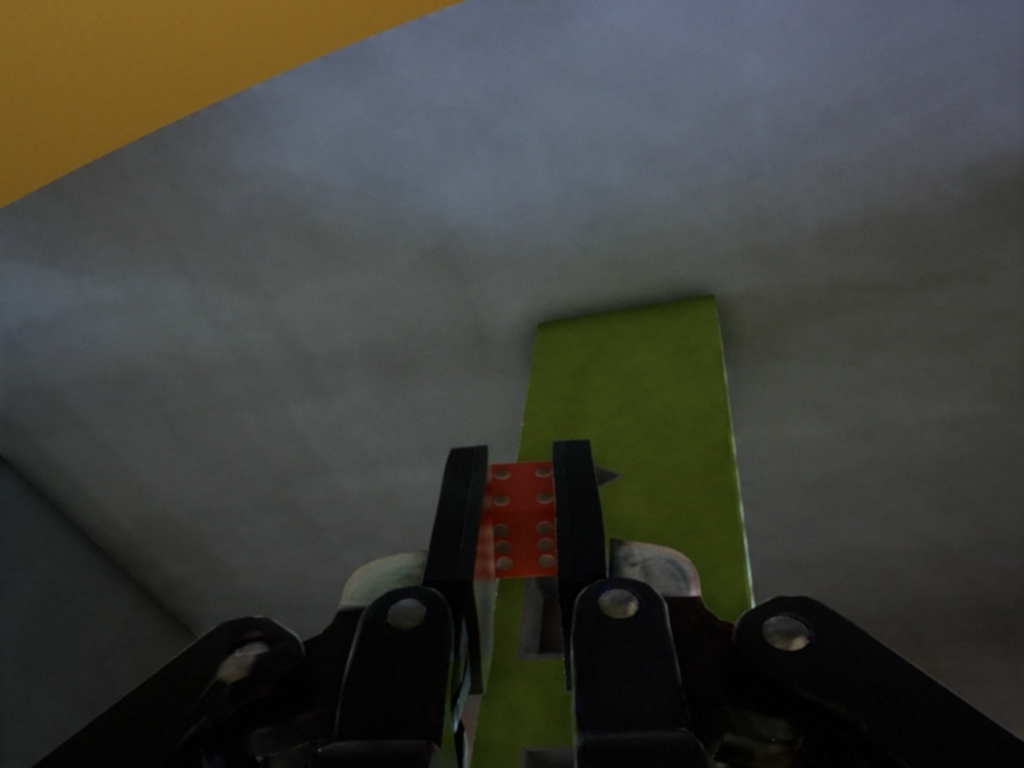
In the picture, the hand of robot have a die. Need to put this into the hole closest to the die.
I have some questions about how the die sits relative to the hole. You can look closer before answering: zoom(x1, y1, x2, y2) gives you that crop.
zoom(410, 440, 660, 690)
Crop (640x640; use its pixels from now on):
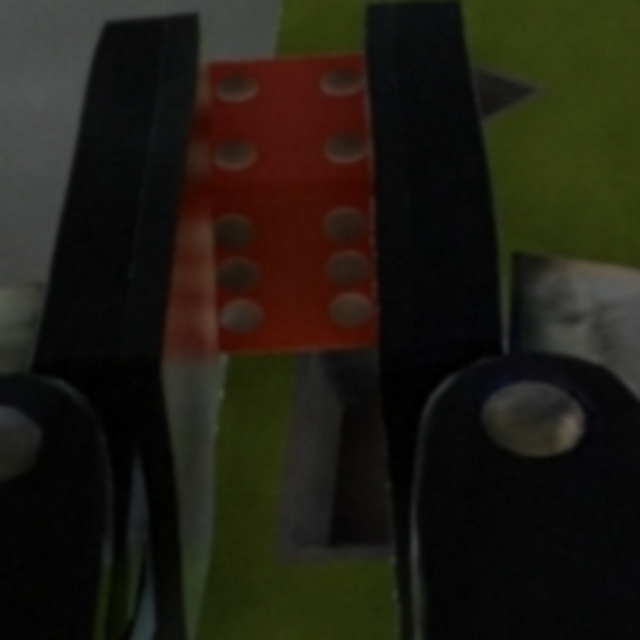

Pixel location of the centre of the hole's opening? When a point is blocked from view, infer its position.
(413, 434)

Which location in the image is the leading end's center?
(298, 281)

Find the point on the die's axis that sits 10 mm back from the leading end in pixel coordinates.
(288, 170)

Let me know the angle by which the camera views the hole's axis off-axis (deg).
35°

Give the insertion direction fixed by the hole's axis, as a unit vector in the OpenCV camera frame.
[0.29, 0.72, 0.63]

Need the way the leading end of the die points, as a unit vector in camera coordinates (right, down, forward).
[0.07, 0.86, 0.50]

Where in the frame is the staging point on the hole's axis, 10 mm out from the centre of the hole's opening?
(378, 358)

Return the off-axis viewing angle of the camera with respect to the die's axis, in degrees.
48°

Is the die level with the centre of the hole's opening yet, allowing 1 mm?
No

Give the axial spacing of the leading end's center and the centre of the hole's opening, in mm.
15 mm

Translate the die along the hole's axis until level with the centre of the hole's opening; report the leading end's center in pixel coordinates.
(354, 398)

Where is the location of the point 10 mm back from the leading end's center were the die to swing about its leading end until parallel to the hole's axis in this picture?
(257, 194)

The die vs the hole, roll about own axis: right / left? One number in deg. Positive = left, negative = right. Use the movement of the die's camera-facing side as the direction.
-9

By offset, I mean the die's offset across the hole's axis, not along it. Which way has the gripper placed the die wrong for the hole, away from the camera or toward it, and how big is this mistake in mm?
Away from the camera, 5 mm.

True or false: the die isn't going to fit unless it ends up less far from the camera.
True

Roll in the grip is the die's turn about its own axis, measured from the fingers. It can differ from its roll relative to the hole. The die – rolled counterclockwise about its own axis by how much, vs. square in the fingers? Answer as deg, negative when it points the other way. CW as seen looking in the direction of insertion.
1

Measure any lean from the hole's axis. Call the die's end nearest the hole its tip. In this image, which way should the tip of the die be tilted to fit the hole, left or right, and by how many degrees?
Right, 15 degrees

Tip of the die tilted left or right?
Left

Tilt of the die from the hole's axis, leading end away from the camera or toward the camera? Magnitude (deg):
Toward, 7°
